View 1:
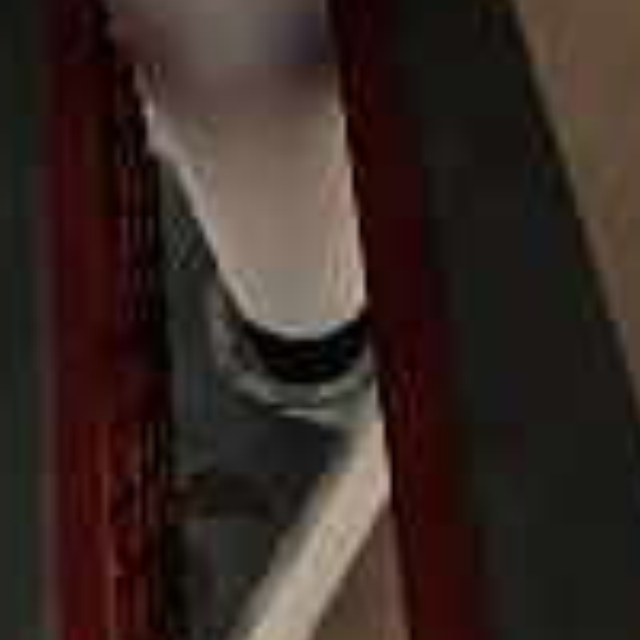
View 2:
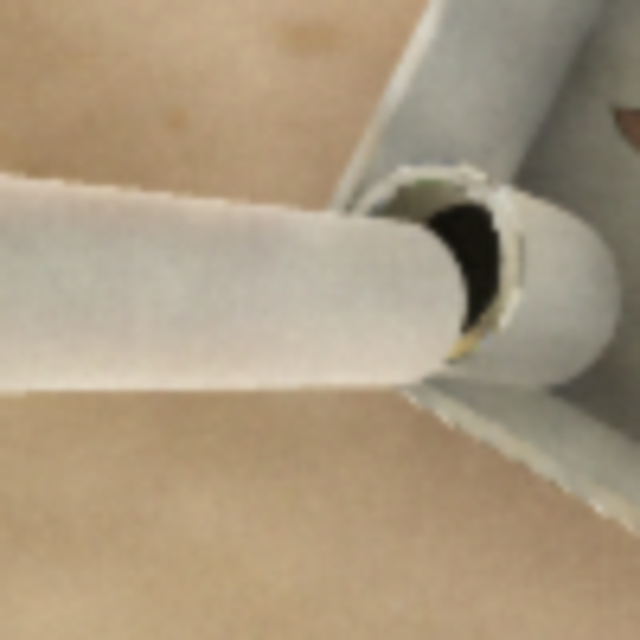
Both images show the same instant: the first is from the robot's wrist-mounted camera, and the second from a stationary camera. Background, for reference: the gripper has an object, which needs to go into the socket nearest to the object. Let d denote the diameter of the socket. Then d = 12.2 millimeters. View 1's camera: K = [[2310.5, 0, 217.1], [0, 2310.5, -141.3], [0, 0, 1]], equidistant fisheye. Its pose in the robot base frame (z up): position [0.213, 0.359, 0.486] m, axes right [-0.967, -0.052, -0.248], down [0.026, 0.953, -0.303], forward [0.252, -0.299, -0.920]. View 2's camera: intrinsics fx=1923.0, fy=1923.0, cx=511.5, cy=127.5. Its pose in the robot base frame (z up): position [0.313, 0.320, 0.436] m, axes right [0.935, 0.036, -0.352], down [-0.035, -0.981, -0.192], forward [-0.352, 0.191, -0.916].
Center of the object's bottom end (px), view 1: (301, 265)
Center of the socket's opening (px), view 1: (298, 311)
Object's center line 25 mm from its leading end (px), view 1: (280, 191)
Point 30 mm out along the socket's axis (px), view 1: (206, 261)
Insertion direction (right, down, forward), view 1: [0.25, 0.30, 0.92]
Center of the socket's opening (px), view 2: (425, 263)
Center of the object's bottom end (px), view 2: (397, 303)
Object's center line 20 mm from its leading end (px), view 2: (233, 295)
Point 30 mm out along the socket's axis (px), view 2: (237, 202)
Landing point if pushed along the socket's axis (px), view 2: (414, 307)
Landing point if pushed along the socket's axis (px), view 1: (309, 270)
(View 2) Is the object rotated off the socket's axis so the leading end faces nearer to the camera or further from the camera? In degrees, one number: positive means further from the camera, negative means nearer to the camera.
-7
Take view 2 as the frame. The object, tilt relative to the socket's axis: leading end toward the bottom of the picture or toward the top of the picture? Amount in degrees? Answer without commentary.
7° up
